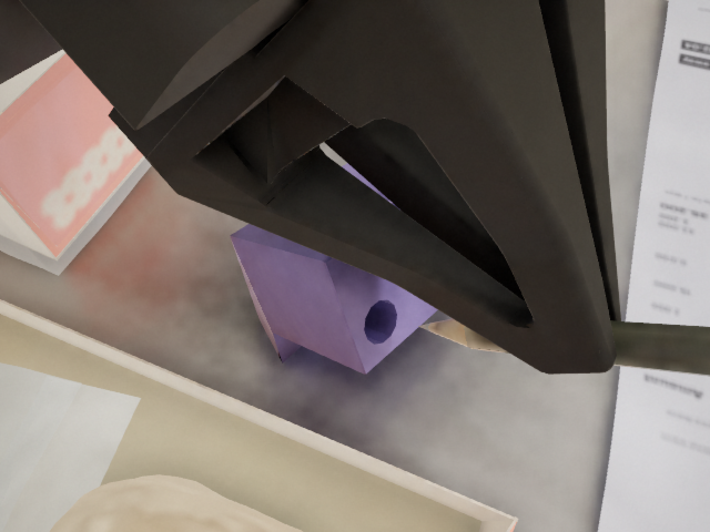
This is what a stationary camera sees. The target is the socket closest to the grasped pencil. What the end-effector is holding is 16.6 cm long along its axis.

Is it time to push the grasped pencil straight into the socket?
No. Tilt the grasped pencil's rear end 10 deg down in the image and 3 deg farther from the camera, pivoting on its leading end. Move the grasped pencil 1.8 mm down in the image and 5.6 mm closer to the camera. Then push it straight in.
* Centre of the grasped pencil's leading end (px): (417, 326)
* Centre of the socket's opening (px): (381, 322)
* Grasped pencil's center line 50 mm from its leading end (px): (642, 345)
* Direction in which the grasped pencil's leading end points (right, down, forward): [-0.68, 0.01, 0.73]
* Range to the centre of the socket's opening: 13.9 cm
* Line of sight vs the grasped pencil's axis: 49 deg
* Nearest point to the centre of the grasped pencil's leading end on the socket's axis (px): (400, 328)
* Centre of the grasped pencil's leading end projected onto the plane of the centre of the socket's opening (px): (398, 319)
